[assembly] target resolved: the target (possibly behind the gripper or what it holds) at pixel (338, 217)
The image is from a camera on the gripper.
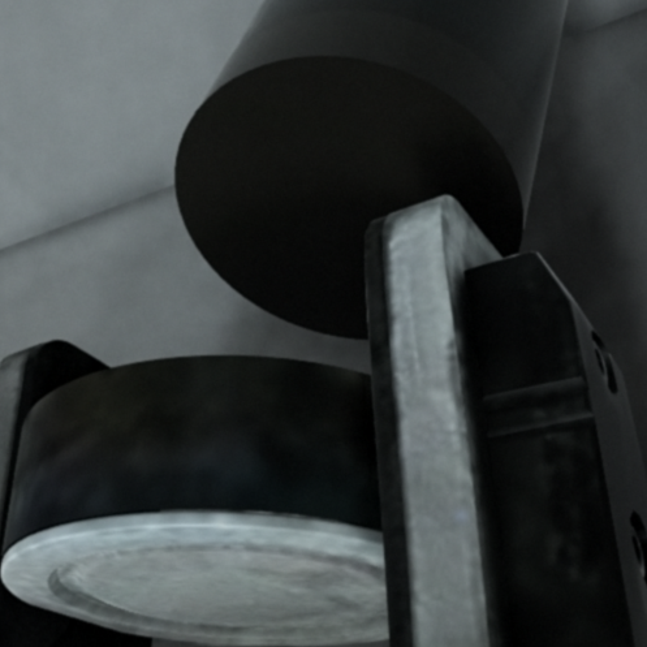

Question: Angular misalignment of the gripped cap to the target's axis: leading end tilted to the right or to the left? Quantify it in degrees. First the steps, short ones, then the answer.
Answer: Leading end at [240, 459]
10 mm back along its center line: [236, 566]
If it were straight, that would be at [204, 551]
The difference has a component of 35.6 px to the right
At about 11.58 px/mm, that's 35.6 / 11.58 = 3.1 mm
Its rear end leans asin(3.1 / 10) = 18° that way, so its leading end points to the left
Final answer: 18 degrees left
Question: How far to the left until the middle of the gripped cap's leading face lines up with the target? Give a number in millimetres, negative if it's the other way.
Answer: -0.3
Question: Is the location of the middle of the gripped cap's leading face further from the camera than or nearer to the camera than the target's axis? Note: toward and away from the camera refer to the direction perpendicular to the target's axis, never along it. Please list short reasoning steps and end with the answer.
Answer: Leading end at [240, 459], target at [338, 217]
Gap along the axis ≈ 34.6 mm
Pushed straight on, it lands at [333, 222]
Its miss has a component of 6.8 px further from the camera
Scale that way ≈ 6.66 px/mm
Offset = 6.8 / 6.66 = 1.0 mm
Final answer: further
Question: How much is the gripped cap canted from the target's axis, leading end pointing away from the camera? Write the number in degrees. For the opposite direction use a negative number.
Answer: -9
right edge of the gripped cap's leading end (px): [452, 479]
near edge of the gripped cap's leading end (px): [292, 359]
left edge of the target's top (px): [174, 156]
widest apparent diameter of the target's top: 354 px
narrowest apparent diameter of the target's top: 274 px
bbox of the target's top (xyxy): [175, 55, 523, 340]
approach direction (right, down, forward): [0.34, -0.73, 0.59]
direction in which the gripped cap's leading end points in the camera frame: [0.06, -0.89, 0.46]
